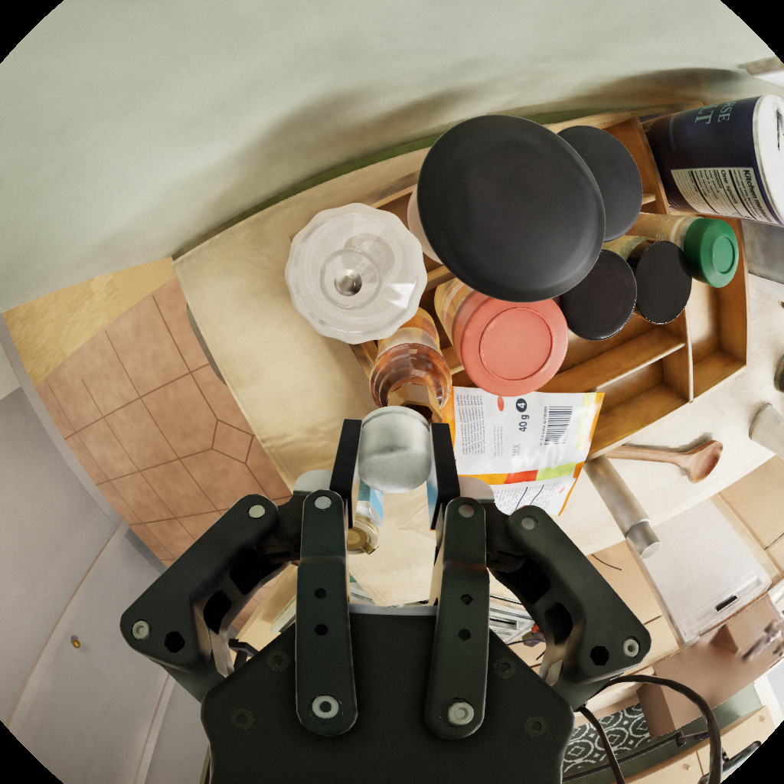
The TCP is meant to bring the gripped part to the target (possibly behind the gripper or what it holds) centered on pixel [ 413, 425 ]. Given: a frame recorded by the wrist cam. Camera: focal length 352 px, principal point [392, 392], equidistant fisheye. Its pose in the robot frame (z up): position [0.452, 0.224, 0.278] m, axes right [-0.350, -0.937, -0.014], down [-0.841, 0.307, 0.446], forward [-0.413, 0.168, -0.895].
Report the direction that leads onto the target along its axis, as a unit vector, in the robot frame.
[0.00, 0.00, -1.00]

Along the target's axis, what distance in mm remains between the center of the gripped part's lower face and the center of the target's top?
6.0 mm

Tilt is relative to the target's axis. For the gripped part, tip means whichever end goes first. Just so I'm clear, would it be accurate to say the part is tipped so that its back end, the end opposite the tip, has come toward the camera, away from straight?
No

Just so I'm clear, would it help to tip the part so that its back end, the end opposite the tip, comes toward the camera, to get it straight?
Yes

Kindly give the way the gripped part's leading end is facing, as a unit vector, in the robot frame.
[0.12, -0.04, -0.99]

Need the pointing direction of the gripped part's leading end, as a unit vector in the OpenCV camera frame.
[0.01, -0.56, 0.83]

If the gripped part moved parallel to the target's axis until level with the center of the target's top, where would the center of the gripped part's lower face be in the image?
[394, 427]

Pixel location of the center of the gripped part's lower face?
[394, 434]

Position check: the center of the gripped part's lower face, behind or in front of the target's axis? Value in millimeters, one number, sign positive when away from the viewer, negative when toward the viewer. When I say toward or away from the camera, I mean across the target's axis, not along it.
+0.4

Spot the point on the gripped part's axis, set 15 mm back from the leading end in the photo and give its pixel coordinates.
[394, 461]

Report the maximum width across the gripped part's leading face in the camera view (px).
73 px

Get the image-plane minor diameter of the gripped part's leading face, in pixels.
55 px

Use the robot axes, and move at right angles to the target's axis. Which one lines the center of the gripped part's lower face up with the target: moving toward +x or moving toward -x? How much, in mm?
-x, 2.0 mm

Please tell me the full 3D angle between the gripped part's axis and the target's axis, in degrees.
7°
